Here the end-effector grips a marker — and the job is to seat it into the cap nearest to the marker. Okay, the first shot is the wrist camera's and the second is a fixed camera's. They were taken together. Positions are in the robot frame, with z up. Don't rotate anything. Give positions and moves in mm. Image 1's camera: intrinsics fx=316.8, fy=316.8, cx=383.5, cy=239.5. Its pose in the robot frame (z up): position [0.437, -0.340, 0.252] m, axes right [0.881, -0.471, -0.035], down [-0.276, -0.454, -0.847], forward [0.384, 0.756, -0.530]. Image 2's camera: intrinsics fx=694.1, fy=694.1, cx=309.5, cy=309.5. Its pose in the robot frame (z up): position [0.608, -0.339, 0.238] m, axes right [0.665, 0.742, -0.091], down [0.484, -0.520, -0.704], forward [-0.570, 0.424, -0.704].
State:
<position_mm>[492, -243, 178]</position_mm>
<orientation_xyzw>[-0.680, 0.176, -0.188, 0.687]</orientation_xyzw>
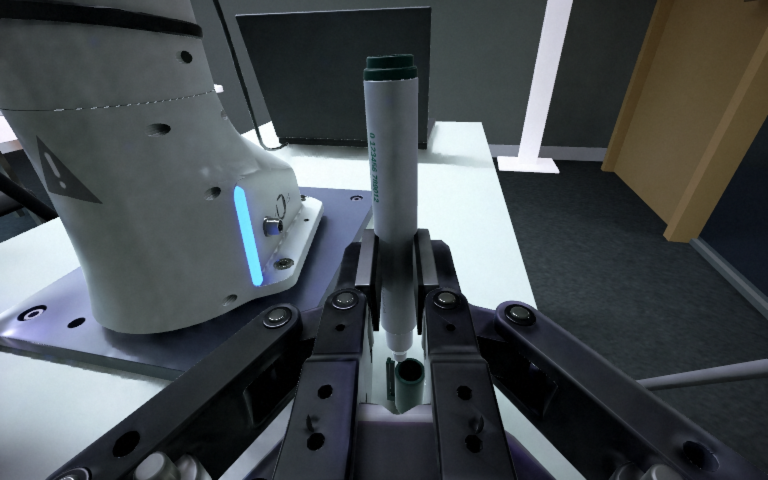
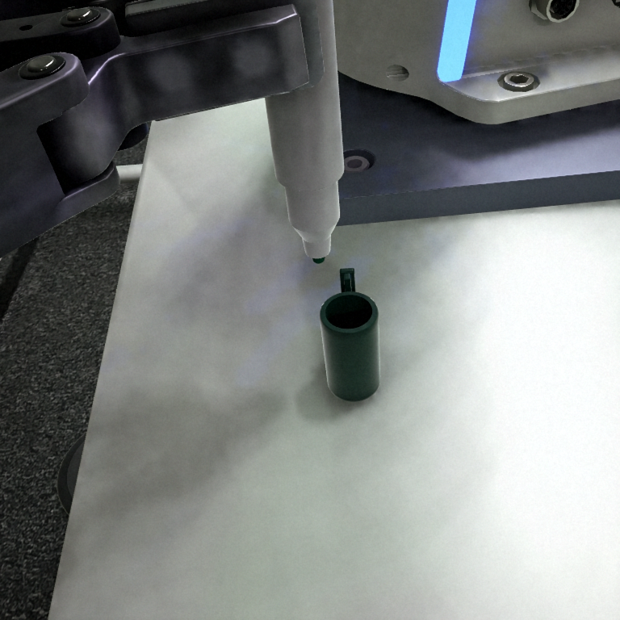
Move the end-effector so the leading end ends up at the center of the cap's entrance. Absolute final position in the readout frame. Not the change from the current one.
[500, -240, 162]
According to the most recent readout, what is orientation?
[-0.680, 0.176, -0.188, 0.687]
